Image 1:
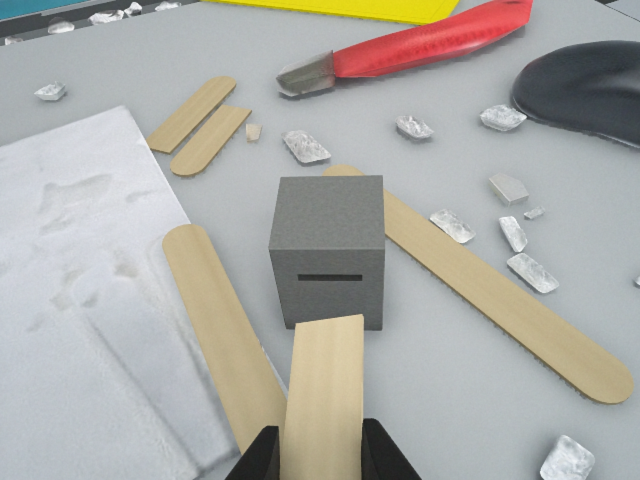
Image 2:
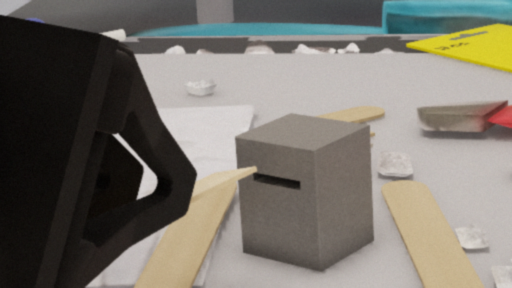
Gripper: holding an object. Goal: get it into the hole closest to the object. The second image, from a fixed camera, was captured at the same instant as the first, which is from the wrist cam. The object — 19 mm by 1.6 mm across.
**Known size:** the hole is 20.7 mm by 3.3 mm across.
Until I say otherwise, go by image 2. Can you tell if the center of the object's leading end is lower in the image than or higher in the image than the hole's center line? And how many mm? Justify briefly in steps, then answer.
Leading end at (235, 171), hole at (276, 181)
Gap along the axis ≈ 23.3 mm
Pushed straight in, it lands at (278, 152)
Its miss has a component of 25.2 px up in the image
Scale that way ≈ 2.88 px/mm
Offset = 25.2 / 2.88 = 8.8 mm
Final answer: higher, 8.8 mm
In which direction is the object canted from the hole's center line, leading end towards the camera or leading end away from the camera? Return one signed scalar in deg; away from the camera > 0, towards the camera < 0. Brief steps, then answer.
If it were straight, the object would be seen about 44° from end-on
It's seen about 45° from end-on
Its back end leans 45 - 44 = 1° away from the camera, so its leading end points towards the camera
Final answer: -1
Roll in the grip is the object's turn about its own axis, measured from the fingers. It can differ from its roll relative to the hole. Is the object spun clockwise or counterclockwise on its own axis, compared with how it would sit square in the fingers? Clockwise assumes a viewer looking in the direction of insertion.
counterclockwise
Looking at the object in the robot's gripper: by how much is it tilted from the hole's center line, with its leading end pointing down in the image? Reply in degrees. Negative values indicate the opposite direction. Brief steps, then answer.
Leading end at (235, 171)
20 mm back along its center line: (196, 190)
If it were straight, that would be at (195, 189)
The difference has a component of 1.3 px down in the image
At about 3.13 px/mm, that's 1.3 / 3.13 = 0.4 mm
Its back end leans asin(0.4 / 20) = 1° that way, so its leading end points up in the image
Final answer: -1
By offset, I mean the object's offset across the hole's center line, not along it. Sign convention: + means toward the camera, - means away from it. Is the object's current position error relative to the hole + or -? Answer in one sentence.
The error is +.
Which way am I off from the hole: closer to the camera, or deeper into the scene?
Closer to the camera.
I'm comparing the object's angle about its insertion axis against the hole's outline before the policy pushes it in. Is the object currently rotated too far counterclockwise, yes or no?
Yes.
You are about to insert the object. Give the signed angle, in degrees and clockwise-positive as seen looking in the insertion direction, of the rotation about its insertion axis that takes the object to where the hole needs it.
+16°
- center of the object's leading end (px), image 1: (329, 320)
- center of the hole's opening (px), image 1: (329, 277)
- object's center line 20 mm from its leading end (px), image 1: (325, 389)
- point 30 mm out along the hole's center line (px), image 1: (324, 362)
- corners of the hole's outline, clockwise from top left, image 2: (253, 172), (300, 181), (300, 190), (253, 181)
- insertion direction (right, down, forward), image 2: [0.62, -0.27, 0.74]
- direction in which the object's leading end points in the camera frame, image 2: [0.62, -0.29, 0.73]
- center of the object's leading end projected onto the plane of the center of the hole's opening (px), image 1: (332, 255)
